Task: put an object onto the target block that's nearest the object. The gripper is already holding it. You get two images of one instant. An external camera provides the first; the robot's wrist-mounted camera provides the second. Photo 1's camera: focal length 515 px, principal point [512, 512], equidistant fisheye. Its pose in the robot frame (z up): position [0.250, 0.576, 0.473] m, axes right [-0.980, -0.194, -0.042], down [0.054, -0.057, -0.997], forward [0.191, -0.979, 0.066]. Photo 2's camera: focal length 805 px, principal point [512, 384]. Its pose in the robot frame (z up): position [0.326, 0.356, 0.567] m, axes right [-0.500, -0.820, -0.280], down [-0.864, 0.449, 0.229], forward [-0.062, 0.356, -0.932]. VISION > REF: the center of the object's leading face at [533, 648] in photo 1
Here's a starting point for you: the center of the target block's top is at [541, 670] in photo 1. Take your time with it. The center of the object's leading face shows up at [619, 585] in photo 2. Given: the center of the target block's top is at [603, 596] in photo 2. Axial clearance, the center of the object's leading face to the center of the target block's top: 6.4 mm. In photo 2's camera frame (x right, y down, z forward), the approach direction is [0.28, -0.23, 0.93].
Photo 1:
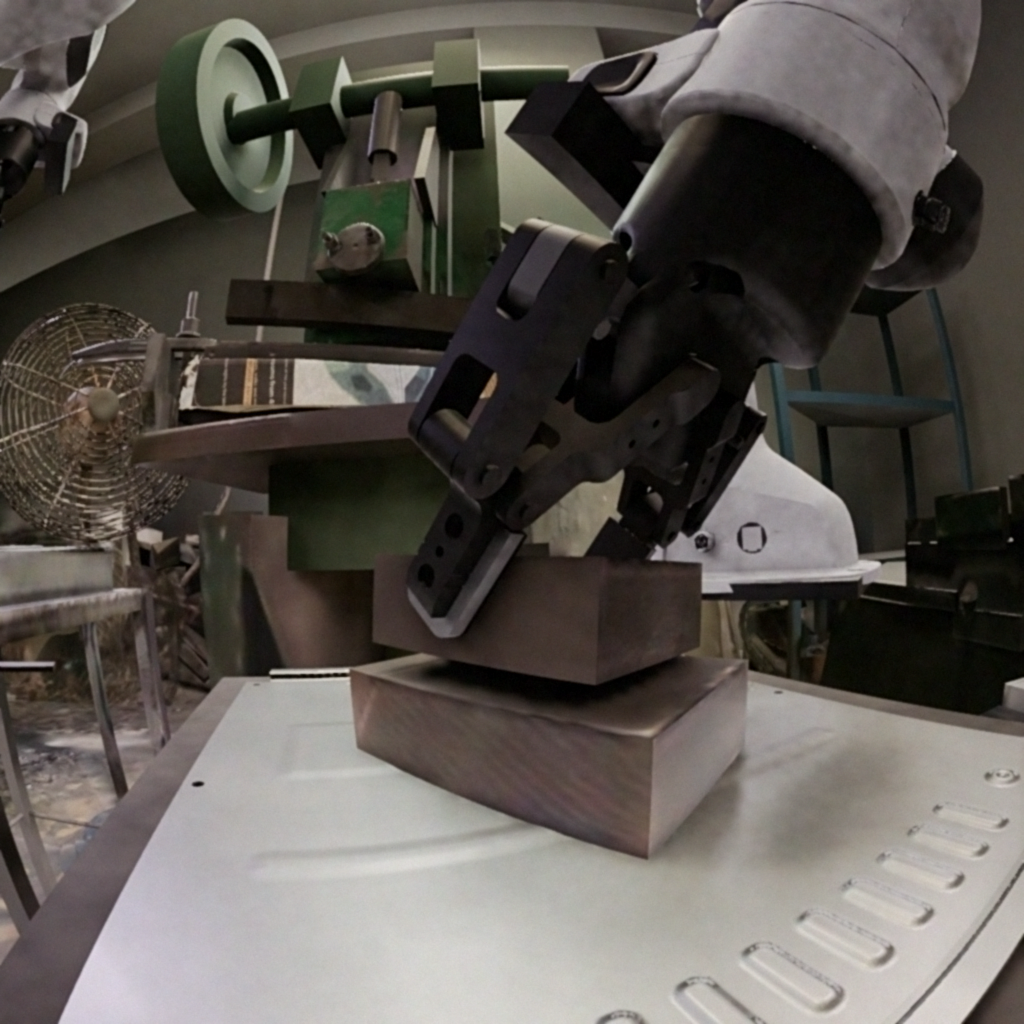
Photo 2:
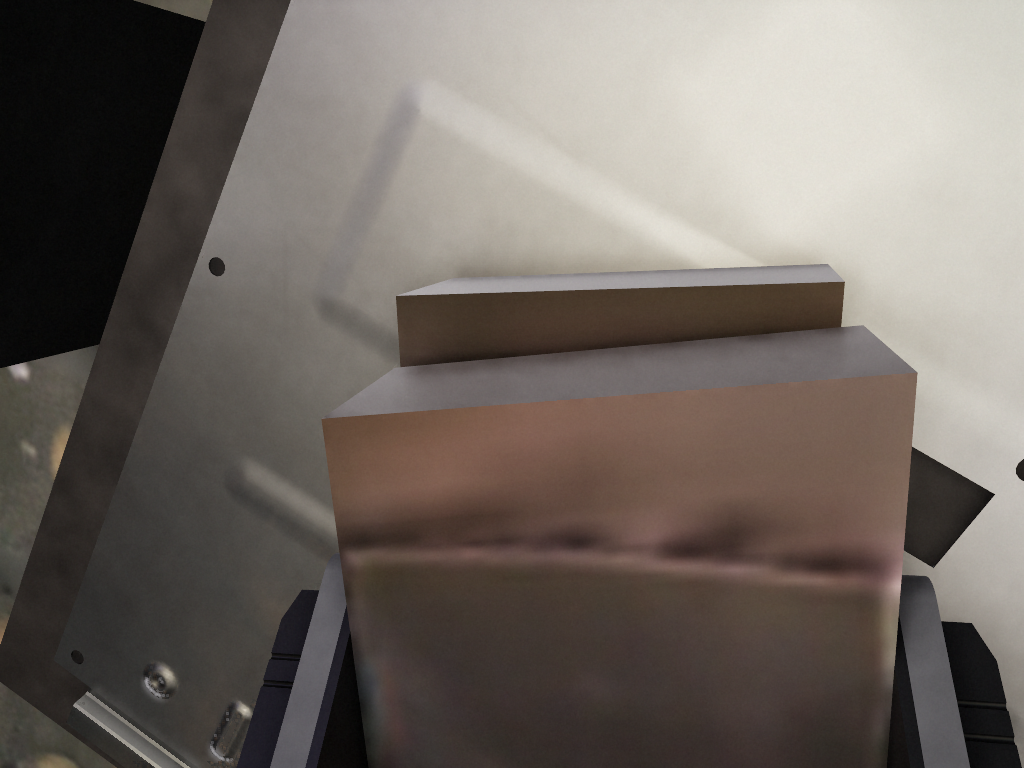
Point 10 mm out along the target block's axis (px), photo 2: [593, 624]

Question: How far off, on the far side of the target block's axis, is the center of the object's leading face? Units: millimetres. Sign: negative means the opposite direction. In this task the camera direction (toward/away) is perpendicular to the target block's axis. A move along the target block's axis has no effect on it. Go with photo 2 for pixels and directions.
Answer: -7.0
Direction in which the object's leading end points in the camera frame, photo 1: [-0.03, 0.99, -0.11]

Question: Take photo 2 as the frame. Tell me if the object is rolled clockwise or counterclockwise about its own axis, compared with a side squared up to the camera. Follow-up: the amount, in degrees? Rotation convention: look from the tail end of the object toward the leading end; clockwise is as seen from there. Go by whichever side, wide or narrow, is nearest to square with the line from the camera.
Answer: Counterclockwise, 9.0°
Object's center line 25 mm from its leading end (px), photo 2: [606, 669]
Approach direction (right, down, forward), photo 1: [0.04, 1.00, -0.07]
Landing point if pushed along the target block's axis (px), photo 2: [624, 568]
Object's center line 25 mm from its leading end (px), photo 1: [535, 574]
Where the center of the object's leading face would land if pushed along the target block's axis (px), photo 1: [534, 666]

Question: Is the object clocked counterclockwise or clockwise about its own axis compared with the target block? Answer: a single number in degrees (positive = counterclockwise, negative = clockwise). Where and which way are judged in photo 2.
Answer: +1.2

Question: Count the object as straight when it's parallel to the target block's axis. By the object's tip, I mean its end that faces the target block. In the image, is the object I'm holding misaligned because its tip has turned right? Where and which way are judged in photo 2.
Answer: No

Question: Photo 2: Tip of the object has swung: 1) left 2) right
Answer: 1

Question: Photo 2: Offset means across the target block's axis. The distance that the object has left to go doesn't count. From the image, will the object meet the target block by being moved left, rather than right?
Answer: Yes

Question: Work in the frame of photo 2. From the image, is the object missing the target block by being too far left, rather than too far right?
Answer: No
